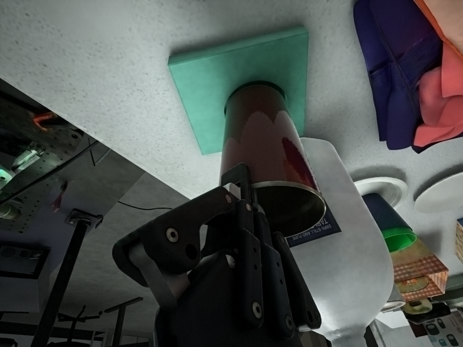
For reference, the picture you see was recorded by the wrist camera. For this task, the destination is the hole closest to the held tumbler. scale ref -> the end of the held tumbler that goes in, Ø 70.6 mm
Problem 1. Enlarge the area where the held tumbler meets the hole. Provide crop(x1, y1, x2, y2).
crop(120, 20, 360, 260)
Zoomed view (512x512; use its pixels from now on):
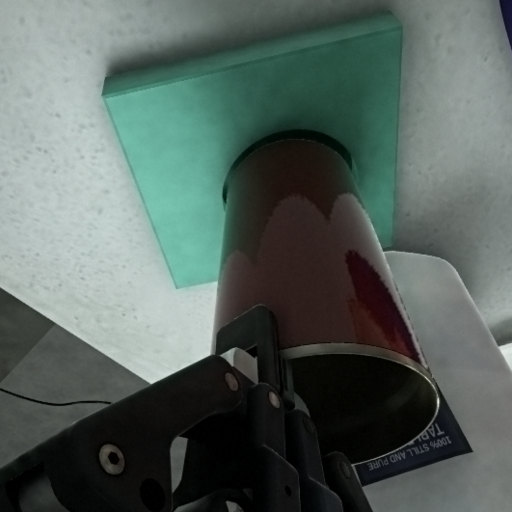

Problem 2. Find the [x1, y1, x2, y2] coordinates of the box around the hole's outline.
[222, 129, 358, 248]

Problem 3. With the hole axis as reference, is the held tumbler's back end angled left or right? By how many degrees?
4.8° left

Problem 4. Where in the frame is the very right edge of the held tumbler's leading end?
(352,178)

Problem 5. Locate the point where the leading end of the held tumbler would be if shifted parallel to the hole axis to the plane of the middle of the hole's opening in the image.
(288,189)

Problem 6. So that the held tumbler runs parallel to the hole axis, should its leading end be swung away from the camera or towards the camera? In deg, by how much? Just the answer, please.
1.5° away

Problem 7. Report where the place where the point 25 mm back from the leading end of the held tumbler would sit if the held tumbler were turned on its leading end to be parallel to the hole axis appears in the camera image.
(297,221)

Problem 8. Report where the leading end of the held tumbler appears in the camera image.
(289,194)

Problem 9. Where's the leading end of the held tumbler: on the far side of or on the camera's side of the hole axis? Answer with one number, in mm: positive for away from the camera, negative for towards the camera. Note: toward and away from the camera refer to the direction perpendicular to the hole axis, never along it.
-3

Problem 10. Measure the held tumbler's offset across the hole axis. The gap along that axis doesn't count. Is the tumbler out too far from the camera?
No

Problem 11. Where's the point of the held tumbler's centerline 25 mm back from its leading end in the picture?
(293,224)

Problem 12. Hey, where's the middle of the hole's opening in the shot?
(290,194)

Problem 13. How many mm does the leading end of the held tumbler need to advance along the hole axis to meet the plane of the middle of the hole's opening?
5 mm
